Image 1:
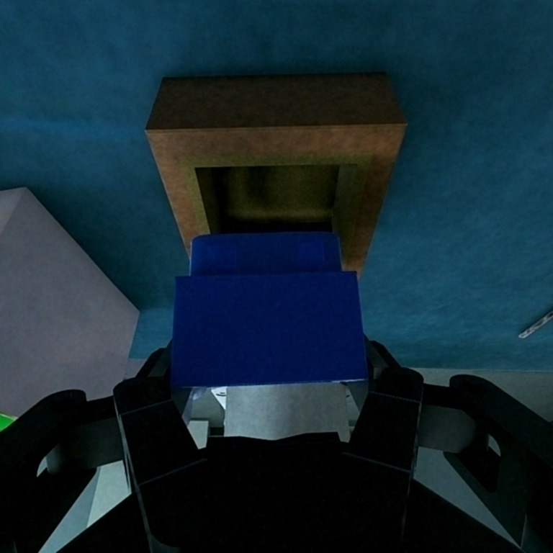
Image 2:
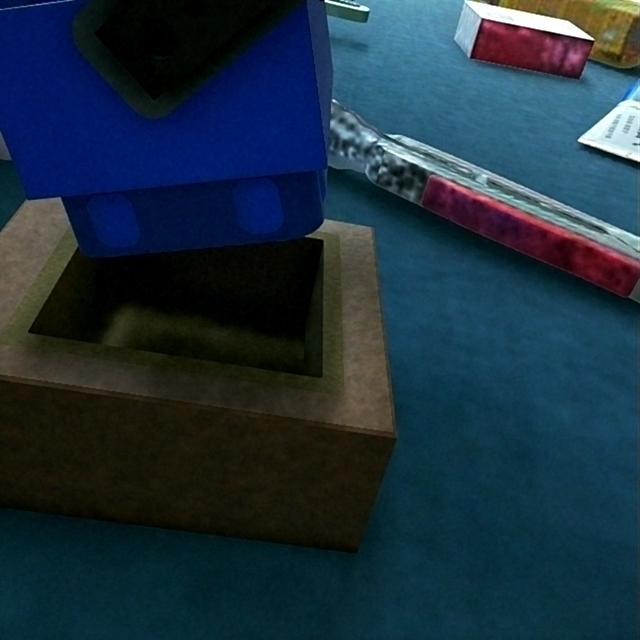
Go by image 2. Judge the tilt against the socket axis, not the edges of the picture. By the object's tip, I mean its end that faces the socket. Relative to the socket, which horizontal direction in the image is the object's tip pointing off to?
Right
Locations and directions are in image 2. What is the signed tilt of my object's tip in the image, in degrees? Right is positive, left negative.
18°
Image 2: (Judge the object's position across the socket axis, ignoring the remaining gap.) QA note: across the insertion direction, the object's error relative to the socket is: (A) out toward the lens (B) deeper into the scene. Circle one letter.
B
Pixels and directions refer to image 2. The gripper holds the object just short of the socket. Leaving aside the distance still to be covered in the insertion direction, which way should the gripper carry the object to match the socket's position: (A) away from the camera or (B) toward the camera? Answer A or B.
B
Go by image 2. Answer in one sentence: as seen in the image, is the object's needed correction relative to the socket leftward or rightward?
Its needed correction is leftward.
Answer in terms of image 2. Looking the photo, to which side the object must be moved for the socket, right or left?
Left
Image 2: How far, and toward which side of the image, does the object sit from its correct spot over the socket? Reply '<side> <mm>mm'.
right 1mm
